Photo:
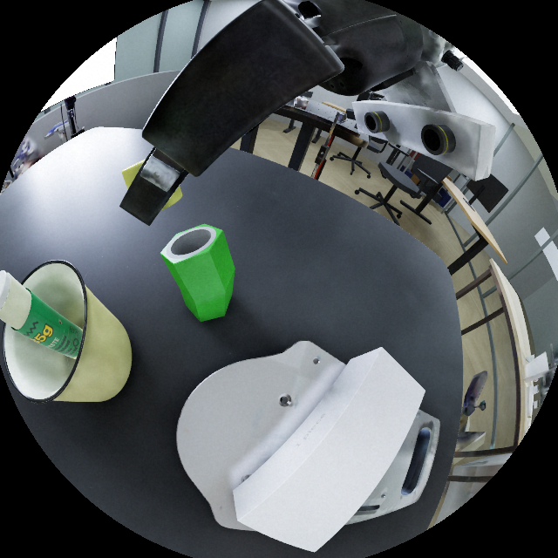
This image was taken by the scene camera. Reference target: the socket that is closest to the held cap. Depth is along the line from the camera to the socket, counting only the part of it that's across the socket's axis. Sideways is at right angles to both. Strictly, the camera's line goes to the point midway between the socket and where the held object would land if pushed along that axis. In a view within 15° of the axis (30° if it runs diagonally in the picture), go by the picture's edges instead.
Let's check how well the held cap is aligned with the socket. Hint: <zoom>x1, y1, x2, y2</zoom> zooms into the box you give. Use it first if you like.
<zoom>50, 100, 240, 290</zoom>
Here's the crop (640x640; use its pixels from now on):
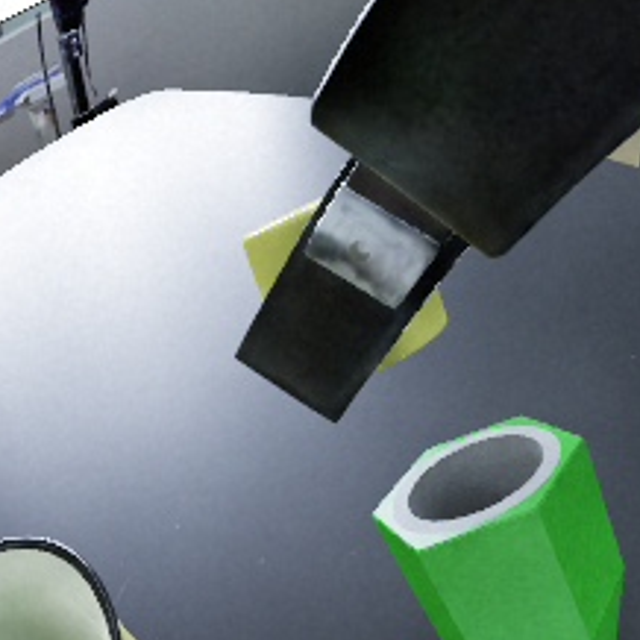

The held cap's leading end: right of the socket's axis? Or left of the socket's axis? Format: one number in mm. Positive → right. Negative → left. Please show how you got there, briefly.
Leading end at (371, 349), socket at (474, 474)
Gap along the axis ≈ 34.3 mm
Pushed straight in, it lands at (434, 498)
Its miss has a component of 45.6 px left
Scale that way ≈ 4.76 px/mm
Offset = 45.6 / 4.76 = 9.6 mm
Final answer: -9.6

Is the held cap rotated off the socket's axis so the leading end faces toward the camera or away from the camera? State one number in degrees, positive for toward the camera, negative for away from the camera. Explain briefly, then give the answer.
If it were straight, the held cap would be seen about 76° from end-on
It's seen about 75° from end-on
Its tail end leans 76 - 75 = 1° toward the camera, so its leading end points away from the camera
Final answer: -1
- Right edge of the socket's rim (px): (540, 443)
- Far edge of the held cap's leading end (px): (367, 331)
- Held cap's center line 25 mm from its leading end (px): (327, 225)
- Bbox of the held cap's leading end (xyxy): [298, 313, 447, 393]
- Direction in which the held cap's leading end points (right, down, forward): [0.08, 0.70, 0.71]
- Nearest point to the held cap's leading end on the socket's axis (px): (417, 326)
